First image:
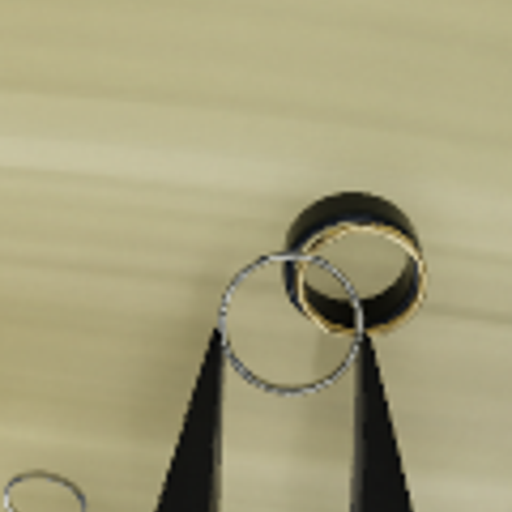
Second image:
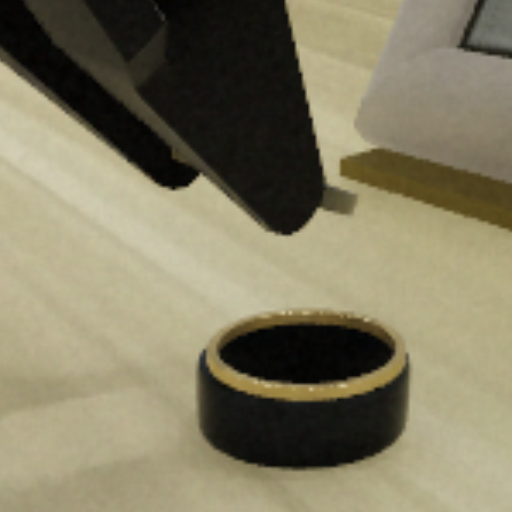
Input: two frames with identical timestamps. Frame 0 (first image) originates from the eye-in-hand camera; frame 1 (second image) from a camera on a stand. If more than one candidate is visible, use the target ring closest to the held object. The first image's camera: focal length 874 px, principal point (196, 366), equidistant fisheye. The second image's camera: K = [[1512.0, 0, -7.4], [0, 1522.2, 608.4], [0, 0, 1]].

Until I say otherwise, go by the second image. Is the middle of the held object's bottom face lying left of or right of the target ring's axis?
left

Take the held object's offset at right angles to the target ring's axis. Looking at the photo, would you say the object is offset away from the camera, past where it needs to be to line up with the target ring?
Yes

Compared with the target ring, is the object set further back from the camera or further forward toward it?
Further back

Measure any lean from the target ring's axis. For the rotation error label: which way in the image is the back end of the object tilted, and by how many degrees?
Right, 20°

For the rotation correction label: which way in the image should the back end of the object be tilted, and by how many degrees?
Left, 20°

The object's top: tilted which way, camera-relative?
Away from the camera.

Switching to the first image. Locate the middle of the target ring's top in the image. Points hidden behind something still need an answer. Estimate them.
(362, 285)

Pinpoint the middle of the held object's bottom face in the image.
(290, 322)

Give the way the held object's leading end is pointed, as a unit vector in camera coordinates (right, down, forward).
[0.11, -0.22, 0.97]

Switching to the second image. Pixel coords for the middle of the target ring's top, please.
(305, 344)

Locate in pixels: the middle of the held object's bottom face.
(261, 187)

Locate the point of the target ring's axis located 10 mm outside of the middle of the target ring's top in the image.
(307, 255)

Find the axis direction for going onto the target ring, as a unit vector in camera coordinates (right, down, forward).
[0.09, 0.84, 0.53]

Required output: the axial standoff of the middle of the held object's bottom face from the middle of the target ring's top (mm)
14

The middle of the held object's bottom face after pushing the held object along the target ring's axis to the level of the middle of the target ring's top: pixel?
(261, 308)

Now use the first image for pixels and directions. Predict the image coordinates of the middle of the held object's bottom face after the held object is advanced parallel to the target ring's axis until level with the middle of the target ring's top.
(290, 271)

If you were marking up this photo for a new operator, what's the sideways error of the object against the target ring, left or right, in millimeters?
Left, 11 mm

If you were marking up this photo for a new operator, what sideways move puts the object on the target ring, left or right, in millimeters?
Right, 11 mm
